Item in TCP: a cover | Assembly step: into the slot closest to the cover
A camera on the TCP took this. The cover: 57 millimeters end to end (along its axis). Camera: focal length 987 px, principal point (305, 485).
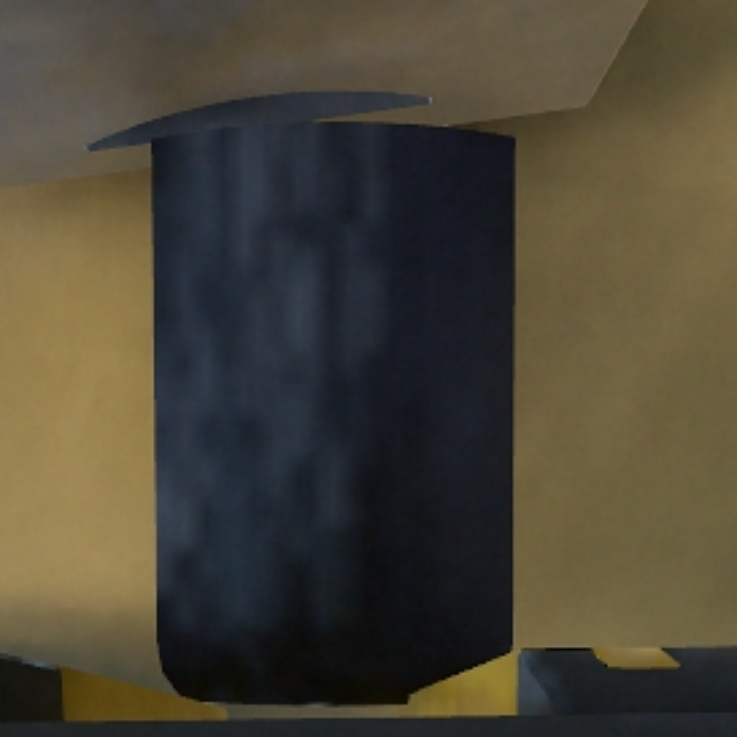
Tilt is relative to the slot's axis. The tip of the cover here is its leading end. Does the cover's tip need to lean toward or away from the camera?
It needs to lean away from the camera.

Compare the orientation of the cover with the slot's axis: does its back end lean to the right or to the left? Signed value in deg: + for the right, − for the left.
-8.2

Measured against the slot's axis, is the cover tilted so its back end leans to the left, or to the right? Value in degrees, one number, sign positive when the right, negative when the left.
-8.2

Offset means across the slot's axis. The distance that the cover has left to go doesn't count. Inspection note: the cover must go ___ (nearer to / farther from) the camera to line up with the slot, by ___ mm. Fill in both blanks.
Farther from, 5 mm

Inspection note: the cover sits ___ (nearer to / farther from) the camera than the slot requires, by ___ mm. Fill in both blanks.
Nearer to, 5 mm

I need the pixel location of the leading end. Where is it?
(333, 131)

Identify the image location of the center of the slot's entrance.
(256, 112)

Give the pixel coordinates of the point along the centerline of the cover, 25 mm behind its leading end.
(333, 387)

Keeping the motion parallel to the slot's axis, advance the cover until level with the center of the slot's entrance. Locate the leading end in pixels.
(325, 77)

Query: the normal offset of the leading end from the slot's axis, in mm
9
